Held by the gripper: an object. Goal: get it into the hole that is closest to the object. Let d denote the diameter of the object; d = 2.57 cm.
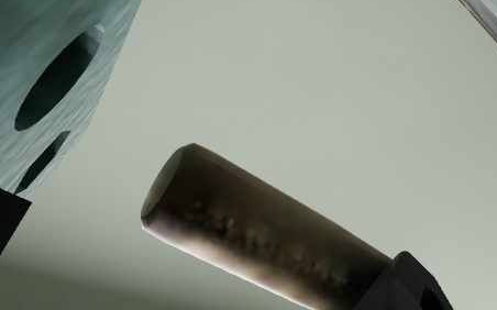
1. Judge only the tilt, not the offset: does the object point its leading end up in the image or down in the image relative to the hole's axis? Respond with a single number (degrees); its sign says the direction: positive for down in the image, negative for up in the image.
4.8
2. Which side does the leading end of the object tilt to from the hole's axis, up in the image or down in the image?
down
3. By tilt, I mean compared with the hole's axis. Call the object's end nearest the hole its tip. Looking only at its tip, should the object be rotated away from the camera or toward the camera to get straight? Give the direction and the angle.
Away from the camera, 5.9°
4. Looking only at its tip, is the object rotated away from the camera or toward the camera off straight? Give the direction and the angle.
Toward the camera, 5.9°
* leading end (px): (161, 181)
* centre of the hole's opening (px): (62, 77)
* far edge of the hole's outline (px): (72, 86)
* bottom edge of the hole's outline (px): (18, 131)
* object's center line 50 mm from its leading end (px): (311, 259)
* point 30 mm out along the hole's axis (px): (168, 148)
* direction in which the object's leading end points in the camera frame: [-0.78, -0.51, -0.36]
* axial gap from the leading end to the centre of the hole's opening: 33.5 mm
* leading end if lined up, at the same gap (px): (179, 155)
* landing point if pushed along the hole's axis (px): (39, 102)
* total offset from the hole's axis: 8.0 mm
